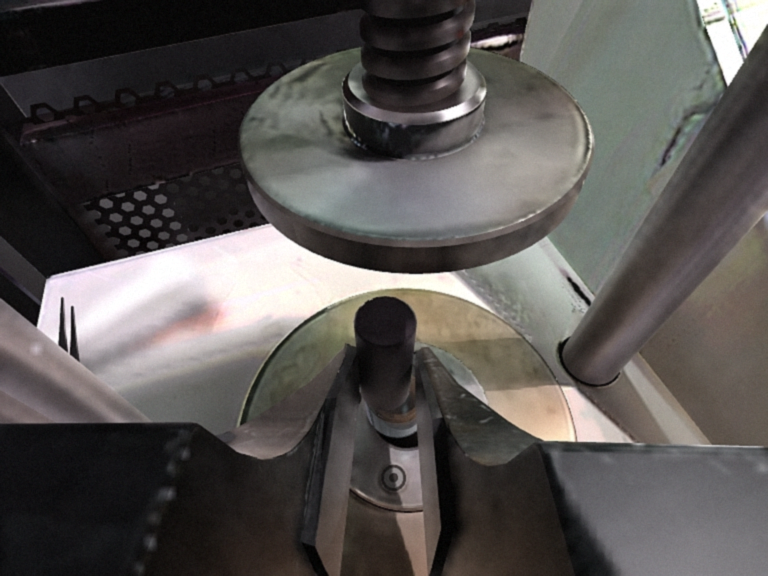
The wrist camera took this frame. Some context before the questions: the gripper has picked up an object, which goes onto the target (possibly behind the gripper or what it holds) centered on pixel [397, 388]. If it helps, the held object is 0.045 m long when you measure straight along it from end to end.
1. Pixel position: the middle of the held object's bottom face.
[385, 387]

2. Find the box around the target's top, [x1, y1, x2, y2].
[364, 359, 430, 420]

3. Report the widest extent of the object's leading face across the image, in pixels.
49 px

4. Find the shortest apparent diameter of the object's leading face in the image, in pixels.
46 px

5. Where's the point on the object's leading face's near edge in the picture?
[385, 411]

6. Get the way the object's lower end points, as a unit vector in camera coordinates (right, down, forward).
[0.00, 0.61, 0.79]

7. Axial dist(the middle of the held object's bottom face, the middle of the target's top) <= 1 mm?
Yes

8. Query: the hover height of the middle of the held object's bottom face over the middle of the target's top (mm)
0.6 mm

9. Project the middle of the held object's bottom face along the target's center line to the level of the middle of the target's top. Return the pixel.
[385, 388]

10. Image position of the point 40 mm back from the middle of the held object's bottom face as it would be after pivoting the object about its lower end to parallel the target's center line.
[382, 329]

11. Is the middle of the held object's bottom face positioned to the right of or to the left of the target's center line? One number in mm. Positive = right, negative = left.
-4.4

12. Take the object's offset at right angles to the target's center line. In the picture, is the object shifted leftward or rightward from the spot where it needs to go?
It's shifted leftward.

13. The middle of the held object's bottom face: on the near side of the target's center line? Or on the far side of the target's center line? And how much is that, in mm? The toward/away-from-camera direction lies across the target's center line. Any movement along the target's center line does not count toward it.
Far side, 0.2 mm

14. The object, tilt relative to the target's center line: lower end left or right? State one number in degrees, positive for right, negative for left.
-1
